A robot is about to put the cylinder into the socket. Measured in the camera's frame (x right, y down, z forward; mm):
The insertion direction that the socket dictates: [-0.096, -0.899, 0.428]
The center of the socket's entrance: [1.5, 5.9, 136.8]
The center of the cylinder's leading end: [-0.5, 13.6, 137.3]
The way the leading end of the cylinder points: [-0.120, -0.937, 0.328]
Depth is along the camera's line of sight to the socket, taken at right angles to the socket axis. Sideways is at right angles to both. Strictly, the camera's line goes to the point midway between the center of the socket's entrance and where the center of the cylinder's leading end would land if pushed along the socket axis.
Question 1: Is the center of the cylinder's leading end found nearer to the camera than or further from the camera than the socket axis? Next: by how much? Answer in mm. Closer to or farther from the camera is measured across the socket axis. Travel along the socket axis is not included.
4 mm further
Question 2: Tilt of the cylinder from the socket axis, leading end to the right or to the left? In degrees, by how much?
1° left
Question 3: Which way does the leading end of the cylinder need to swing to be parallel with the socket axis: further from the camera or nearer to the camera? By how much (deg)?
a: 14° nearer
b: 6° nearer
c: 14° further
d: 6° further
d
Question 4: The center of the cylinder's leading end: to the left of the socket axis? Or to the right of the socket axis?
Left
